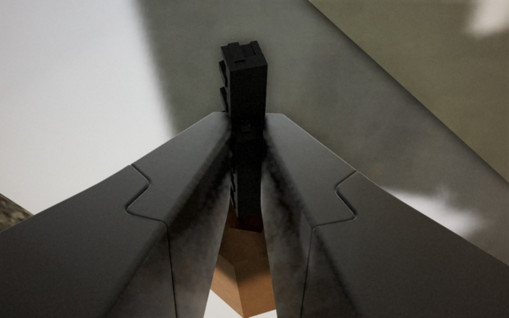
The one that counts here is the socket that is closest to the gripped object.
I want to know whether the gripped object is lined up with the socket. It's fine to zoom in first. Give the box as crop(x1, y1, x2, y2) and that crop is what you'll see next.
crop(160, 90, 320, 250)
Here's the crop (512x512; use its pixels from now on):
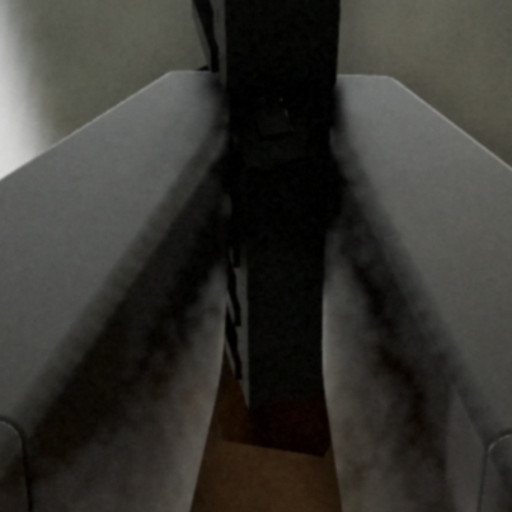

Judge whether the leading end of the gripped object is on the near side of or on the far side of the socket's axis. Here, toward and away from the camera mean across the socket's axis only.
far side
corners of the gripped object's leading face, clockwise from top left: (225, 337), (315, 317), (340, 391), (248, 413)
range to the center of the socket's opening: 12.7 cm
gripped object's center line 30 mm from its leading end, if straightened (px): (240, 62)
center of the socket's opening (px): (282, 405)

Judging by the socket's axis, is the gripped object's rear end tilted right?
yes

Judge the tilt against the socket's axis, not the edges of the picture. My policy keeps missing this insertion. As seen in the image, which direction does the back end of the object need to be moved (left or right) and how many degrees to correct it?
Left, 5 degrees

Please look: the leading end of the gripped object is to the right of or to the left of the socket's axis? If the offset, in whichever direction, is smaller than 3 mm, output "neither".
neither

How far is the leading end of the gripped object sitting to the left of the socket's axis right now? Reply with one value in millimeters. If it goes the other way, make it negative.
-0.4
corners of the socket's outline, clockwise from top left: (238, 355), (353, 372), (329, 458), (209, 438)
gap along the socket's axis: 1.8 mm

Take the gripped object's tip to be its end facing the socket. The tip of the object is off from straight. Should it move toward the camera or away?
toward
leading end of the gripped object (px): (282, 364)
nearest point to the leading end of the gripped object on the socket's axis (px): (280, 390)

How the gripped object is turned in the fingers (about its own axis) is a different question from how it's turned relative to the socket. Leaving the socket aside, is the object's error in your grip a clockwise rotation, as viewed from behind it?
No

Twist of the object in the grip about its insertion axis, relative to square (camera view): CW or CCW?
CCW

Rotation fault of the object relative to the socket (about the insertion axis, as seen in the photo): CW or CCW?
CCW

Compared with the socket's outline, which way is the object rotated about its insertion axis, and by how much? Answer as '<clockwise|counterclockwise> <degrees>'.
counterclockwise 30
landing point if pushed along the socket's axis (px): (284, 379)
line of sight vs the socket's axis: 37 deg
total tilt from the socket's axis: 8 deg
